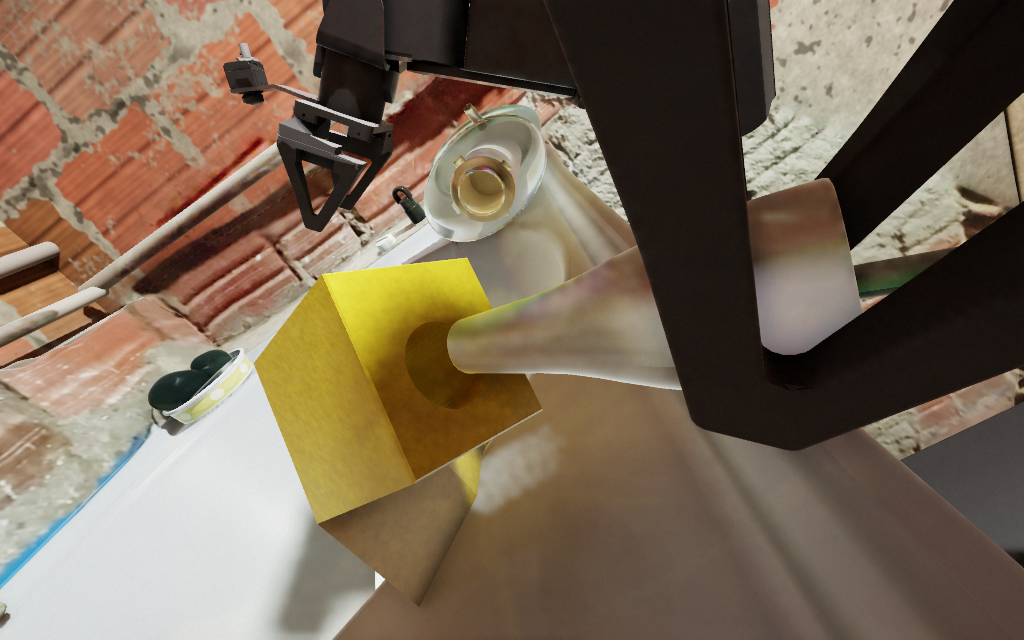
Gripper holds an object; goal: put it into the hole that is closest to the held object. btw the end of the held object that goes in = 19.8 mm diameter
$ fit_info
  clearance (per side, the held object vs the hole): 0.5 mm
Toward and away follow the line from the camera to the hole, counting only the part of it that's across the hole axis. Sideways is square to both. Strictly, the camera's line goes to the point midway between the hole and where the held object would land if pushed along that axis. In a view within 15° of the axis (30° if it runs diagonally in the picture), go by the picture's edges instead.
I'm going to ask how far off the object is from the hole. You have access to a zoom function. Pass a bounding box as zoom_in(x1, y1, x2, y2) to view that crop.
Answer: zoom_in(330, 10, 830, 510)
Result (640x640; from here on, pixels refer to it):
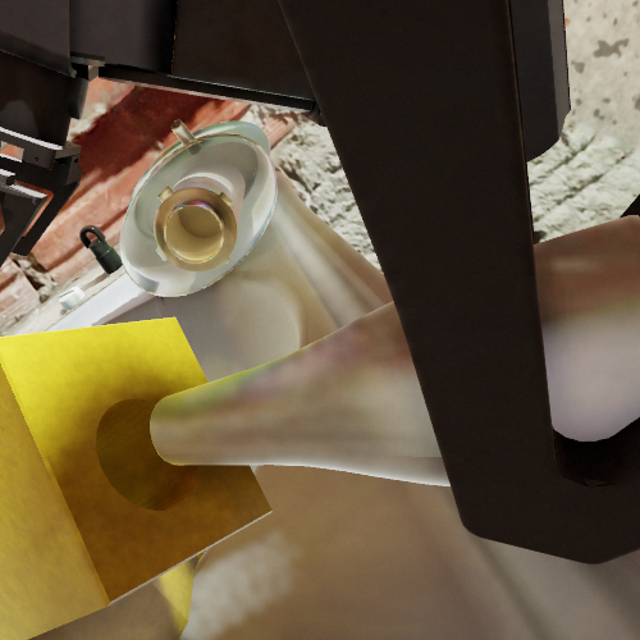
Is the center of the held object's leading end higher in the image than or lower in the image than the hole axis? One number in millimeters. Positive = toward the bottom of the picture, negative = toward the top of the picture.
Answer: -0.9
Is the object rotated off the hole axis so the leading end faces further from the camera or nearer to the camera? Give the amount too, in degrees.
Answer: 3° nearer
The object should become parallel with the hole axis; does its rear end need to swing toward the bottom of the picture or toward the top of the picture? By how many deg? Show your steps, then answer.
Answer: Leading end at (172, 430)
50 mm back along its center line: (475, 381)
If it were straight, that would be at (415, 263)
The difference has a component of 134.8 px toward the bottom of the picture
At about 8.19 px/mm, that's 134.8 / 8.19 = 16.5 mm
Its rear end leans asin(16.5 / 50) = 19° that way, so its leading end points toward the top of the picture
=> 19° up
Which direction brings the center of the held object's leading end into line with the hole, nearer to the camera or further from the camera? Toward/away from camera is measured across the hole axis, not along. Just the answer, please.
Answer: nearer
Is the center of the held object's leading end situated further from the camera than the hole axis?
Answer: yes
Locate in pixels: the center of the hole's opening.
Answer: (149, 452)
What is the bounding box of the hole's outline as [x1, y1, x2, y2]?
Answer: [96, 399, 197, 510]
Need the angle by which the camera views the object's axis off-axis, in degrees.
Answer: 50
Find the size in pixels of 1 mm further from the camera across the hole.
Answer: 4.4
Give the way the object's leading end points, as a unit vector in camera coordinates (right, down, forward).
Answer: [-0.82, 0.16, 0.56]
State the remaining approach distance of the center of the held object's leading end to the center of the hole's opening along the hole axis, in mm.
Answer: 4.5 mm
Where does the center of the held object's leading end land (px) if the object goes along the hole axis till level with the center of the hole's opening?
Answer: (157, 440)
